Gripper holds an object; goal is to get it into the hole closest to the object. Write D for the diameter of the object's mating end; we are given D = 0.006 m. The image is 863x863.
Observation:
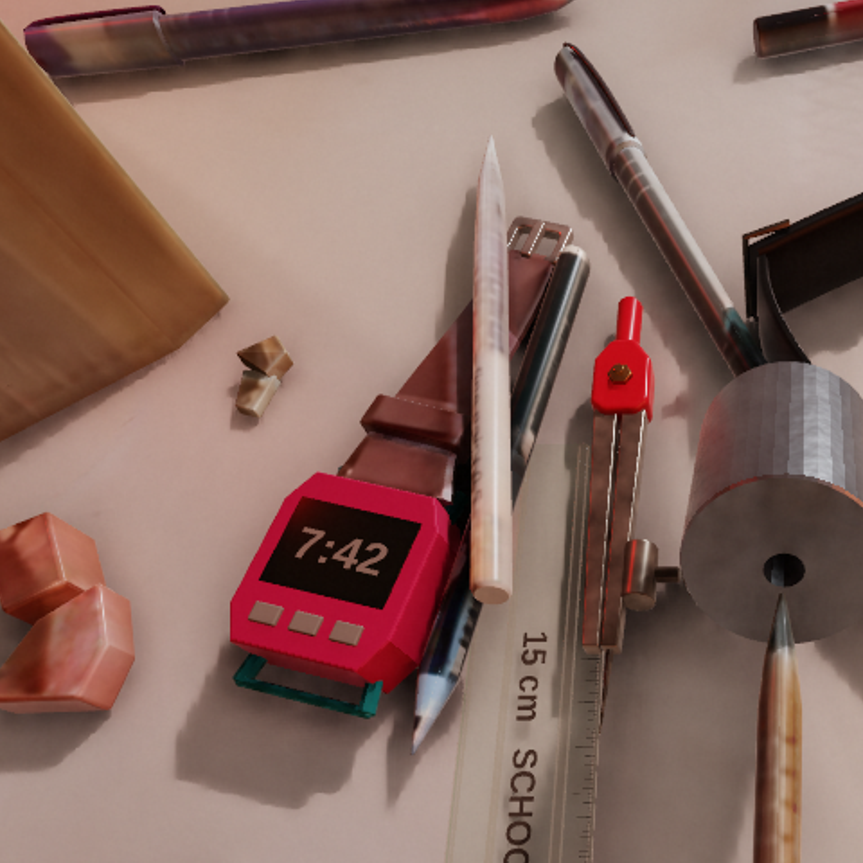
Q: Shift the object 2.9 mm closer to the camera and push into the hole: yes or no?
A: No. Swing the object's tail end 19° closer to the camera, pivoting on its leading end. Then make that move, and slide it straight in.
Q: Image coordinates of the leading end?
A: (782, 594)
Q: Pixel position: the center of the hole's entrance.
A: (784, 570)
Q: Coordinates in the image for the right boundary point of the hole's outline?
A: (805, 571)
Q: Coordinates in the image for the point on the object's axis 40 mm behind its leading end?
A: (776, 821)
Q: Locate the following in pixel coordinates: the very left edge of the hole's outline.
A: (762, 570)
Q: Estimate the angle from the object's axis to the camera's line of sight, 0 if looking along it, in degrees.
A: 60°
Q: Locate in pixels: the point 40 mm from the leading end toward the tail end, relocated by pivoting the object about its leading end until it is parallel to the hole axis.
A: (775, 787)
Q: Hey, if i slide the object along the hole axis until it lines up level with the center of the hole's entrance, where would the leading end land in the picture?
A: (782, 583)
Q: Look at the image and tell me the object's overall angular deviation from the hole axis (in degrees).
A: 19°
